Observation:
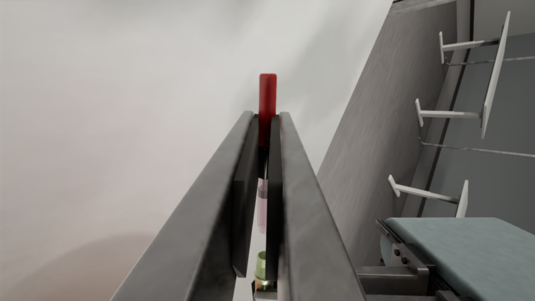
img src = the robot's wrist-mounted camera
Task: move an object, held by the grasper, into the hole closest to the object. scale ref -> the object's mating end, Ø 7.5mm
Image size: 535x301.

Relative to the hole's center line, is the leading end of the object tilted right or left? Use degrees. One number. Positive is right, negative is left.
0
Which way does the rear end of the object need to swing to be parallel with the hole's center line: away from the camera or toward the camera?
away
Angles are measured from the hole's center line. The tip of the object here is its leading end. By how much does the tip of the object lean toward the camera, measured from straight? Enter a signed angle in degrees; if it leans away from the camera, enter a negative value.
-13°
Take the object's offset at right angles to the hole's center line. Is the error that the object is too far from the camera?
No
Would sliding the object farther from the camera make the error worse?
No
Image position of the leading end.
[264, 229]
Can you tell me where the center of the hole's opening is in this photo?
[265, 255]
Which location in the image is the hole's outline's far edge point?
[265, 251]
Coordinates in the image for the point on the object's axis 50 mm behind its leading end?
[266, 129]
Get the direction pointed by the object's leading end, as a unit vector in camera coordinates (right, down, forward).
[-0.02, 0.93, 0.38]
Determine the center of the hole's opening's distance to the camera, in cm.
13.1 cm
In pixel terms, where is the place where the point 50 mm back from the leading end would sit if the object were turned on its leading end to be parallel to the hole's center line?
[267, 124]
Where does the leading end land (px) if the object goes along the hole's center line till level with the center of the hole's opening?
[263, 262]
